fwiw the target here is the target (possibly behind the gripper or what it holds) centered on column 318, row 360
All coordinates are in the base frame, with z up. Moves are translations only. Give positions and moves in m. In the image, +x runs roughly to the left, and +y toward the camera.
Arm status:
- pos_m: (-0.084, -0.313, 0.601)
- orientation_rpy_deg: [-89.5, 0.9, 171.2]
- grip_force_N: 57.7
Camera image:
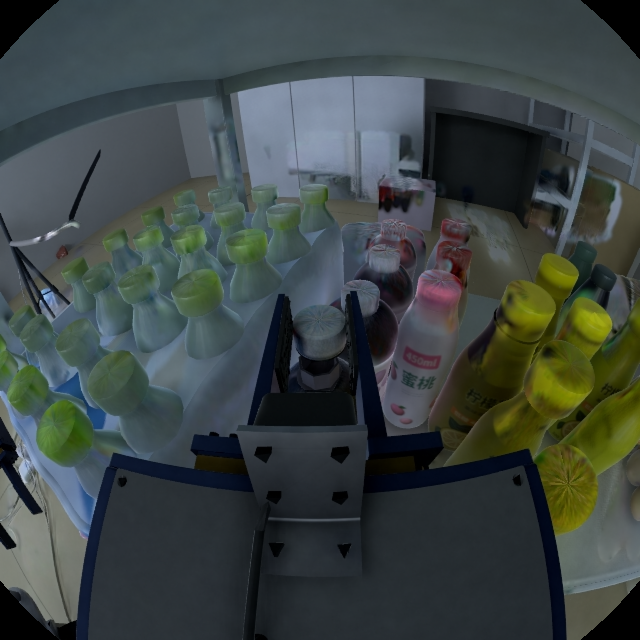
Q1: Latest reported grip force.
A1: 57.7 N
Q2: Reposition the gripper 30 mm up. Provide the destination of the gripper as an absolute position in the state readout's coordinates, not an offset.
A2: (-0.084, -0.313, 0.631)
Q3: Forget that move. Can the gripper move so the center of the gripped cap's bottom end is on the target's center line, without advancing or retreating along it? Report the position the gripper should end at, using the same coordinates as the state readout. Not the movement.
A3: (-0.081, -0.308, 0.601)
